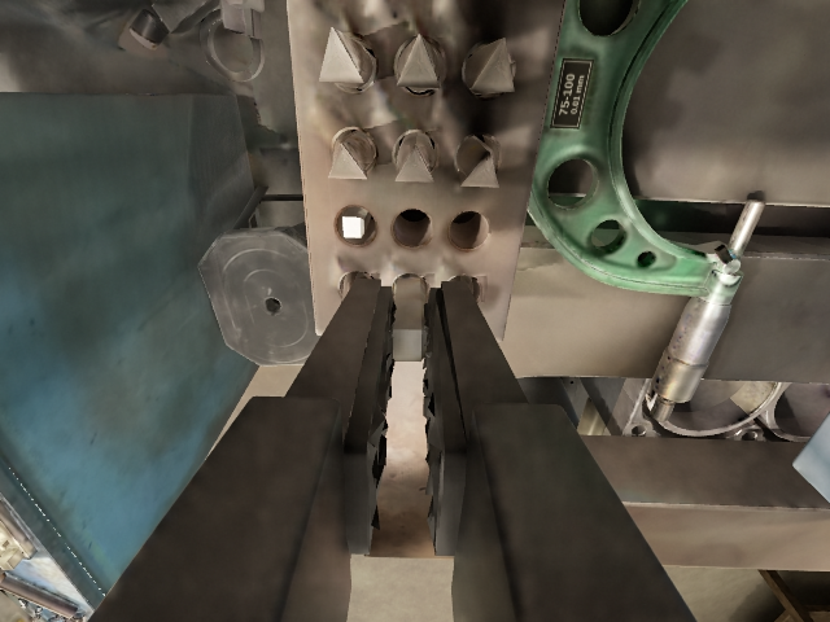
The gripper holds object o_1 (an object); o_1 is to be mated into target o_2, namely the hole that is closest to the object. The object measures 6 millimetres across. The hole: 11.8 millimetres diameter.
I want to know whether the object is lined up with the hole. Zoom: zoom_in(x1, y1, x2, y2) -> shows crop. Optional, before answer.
zoom_in(290, 140, 560, 410)
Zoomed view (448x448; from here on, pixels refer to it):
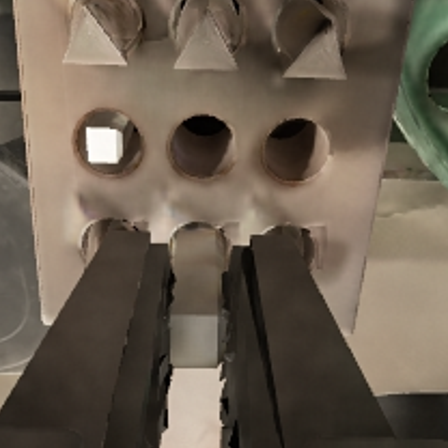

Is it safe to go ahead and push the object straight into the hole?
Not yet. Swing the object's rear end 5 degrees away from the camera, pivoting on its leading end. Shift the object 3.9 mm toward the camera. Then guide it straight in.

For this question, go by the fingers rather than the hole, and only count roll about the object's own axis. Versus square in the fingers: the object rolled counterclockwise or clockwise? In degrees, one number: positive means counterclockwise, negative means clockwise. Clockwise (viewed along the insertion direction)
1
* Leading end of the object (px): [200, 248]
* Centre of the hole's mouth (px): [202, 148]
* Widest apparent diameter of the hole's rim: 67 px
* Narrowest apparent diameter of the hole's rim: 65 px
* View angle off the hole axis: 17 degrees
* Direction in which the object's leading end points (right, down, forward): [0.00, -0.40, 0.91]
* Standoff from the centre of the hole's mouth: 33.2 mm
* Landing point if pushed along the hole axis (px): [203, 169]
